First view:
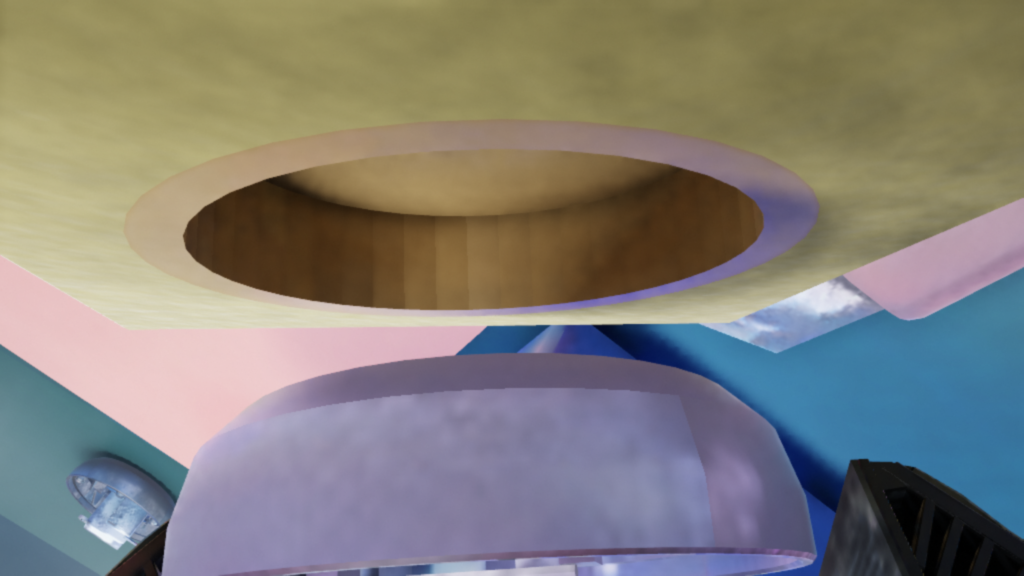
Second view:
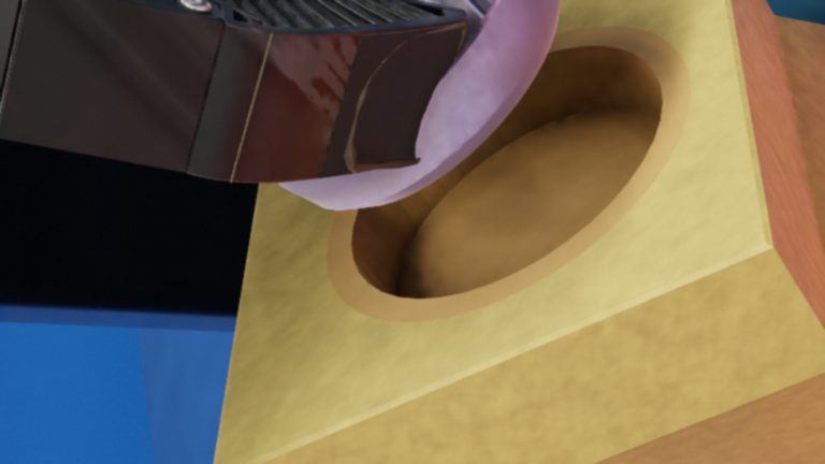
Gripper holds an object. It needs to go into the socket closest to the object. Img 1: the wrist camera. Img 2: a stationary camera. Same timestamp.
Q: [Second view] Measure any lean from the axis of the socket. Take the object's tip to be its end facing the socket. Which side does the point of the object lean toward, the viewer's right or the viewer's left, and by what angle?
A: The viewer's right, 10.2°
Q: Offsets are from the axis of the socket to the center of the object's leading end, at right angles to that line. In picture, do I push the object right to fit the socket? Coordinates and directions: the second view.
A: Yes
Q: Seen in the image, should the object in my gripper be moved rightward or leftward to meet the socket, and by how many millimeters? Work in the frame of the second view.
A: Rightward, 0.6 mm
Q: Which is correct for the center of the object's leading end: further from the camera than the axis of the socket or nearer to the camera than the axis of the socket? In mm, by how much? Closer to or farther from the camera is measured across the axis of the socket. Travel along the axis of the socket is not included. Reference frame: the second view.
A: 0.5 mm further
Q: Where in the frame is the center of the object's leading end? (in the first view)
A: (488, 429)
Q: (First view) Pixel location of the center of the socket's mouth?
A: (478, 256)
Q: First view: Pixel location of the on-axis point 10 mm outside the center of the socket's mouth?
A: (481, 339)
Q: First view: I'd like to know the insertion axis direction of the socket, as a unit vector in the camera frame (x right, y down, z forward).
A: [-0.04, -0.97, 0.22]
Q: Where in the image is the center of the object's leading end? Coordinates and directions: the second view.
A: (442, 87)
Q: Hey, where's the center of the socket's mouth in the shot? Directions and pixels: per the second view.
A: (502, 167)
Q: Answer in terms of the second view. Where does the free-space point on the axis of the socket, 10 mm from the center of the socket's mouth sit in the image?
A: (475, 127)
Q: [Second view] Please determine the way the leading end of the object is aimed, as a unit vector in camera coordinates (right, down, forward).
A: [0.66, 0.60, 0.46]
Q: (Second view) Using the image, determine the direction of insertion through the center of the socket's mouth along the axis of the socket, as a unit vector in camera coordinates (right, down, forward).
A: [0.52, 0.69, 0.51]
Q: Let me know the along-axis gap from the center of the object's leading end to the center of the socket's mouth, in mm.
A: 20.3
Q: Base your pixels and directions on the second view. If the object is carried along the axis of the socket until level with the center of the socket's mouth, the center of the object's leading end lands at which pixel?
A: (498, 167)
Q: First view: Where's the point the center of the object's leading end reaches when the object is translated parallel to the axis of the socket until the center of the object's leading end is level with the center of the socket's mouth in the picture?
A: (482, 254)
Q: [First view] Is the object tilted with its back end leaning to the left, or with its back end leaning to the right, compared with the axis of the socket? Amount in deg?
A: 0.2° right
